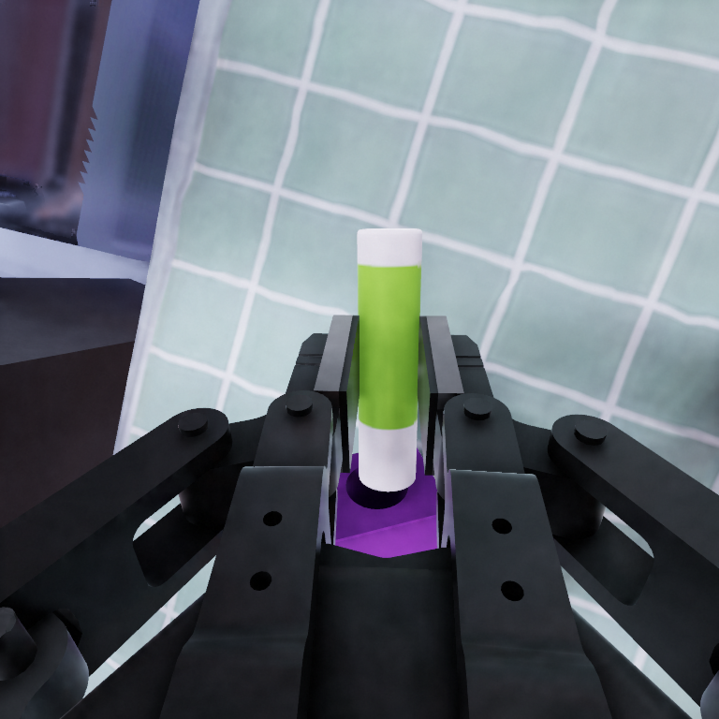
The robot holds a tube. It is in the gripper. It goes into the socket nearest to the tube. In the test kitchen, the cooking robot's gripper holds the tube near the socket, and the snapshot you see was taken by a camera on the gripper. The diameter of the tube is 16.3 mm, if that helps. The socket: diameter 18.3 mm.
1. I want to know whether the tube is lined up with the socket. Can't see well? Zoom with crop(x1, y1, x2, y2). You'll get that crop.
crop(230, 270, 560, 600)
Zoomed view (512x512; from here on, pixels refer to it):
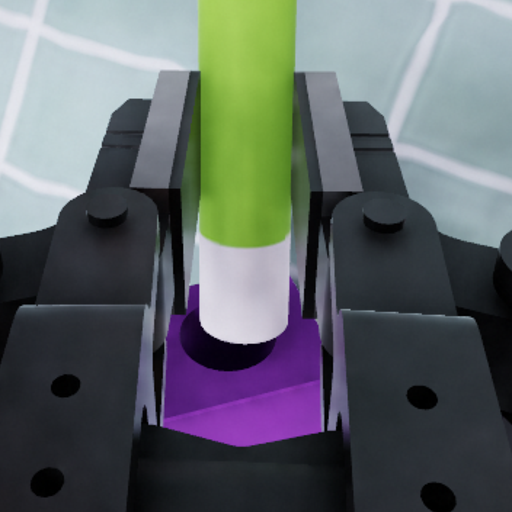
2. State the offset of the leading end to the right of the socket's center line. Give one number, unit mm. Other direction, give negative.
3.0
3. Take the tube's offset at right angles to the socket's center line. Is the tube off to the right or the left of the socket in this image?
The right
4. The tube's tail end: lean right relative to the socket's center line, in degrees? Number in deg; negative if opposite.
0.2
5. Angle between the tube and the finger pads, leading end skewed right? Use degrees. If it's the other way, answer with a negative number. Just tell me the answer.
0.1
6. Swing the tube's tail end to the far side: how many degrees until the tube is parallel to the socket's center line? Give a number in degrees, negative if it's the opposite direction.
-15.9
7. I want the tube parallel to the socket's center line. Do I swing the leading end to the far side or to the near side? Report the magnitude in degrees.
15.9 degrees to the far side
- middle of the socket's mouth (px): (227, 333)
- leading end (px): (243, 322)
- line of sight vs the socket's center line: 44.0 degrees
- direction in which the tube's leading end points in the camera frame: [0.01, 0.96, 0.28]
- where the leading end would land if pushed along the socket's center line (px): (243, 335)
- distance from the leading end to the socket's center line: 3.0 mm
